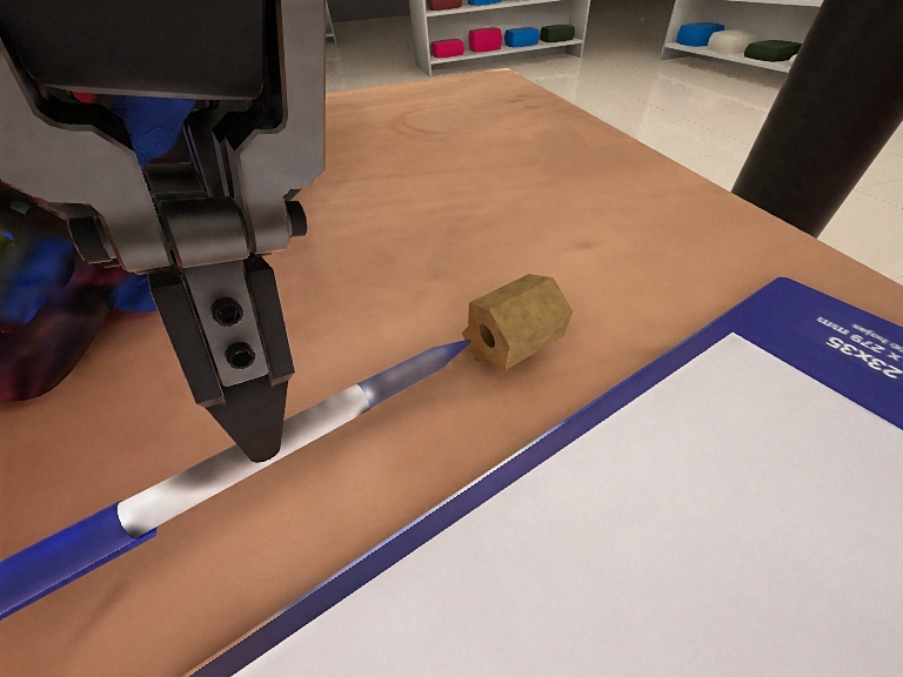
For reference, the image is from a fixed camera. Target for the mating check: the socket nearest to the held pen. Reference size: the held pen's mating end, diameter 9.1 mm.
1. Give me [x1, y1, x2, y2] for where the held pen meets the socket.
[370, 290, 520, 440]
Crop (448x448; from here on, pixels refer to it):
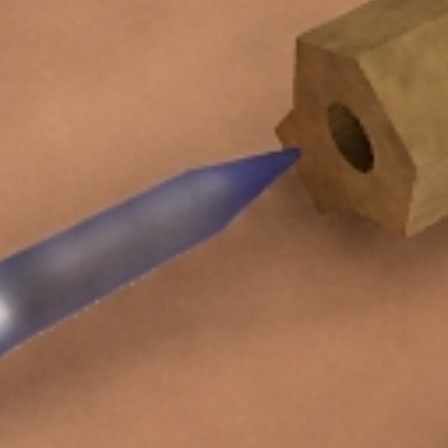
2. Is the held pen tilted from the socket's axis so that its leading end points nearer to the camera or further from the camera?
Further
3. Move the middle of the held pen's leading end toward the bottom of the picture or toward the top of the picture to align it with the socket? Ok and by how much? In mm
Down, 1.5 mm
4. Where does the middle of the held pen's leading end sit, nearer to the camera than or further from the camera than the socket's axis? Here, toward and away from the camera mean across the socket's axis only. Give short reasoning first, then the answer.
Leading end at (298, 151), socket at (349, 137)
Gap along the axis ≈ 5.7 mm
Pushed straight in, it lands at (333, 133)
Its miss has a component of 12.3 px further from the camera
Scale that way ≈ 3.08 px/mm
Offset = 12.3 / 3.08 = 4.0 mm
So: Further
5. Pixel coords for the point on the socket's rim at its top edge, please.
(330, 102)
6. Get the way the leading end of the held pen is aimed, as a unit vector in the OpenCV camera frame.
[0.79, -0.40, 0.46]
